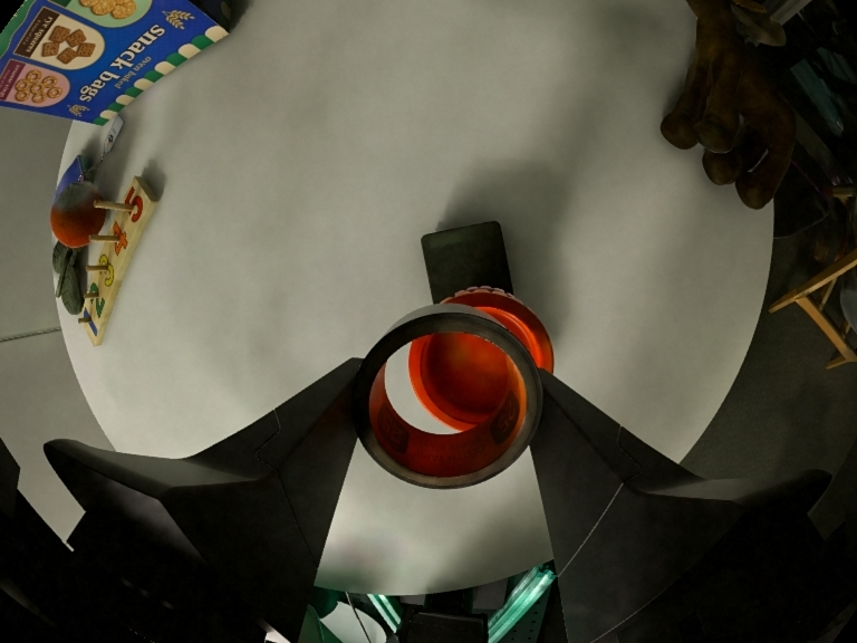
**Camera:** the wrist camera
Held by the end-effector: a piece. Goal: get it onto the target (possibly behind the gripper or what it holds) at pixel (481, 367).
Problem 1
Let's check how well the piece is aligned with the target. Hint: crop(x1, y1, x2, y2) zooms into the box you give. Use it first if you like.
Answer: crop(230, 190, 630, 590)
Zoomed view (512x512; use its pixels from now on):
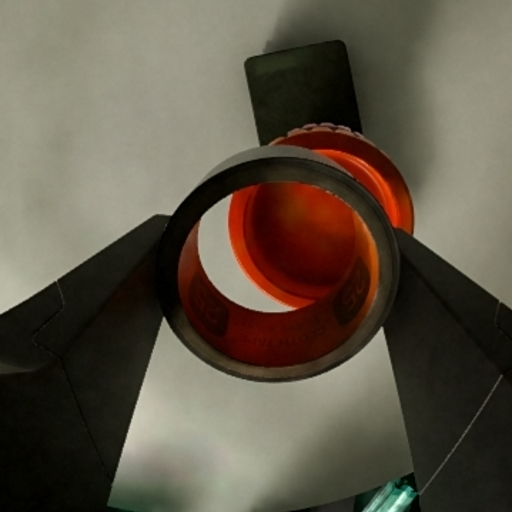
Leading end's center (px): (276, 241)
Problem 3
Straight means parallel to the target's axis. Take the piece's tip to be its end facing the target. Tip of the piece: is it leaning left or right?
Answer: Left.
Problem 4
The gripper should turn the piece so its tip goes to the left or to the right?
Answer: So the tip goes to the right.
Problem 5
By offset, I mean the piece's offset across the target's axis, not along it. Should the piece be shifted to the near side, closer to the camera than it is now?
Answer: Yes
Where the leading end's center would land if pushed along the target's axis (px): (281, 228)
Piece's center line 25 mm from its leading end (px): (280, 281)
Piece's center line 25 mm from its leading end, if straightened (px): (263, 279)
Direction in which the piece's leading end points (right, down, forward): [0.02, -0.14, 0.99]
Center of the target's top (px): (321, 227)
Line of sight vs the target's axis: 15 degrees
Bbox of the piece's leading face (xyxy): [179, 145, 372, 326]
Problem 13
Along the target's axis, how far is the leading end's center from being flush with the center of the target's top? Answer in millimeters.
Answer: Unclear when looking along the axis: probably 7 to 20 mm. A side view would settle it.
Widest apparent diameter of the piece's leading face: 194 px
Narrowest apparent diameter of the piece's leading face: 181 px
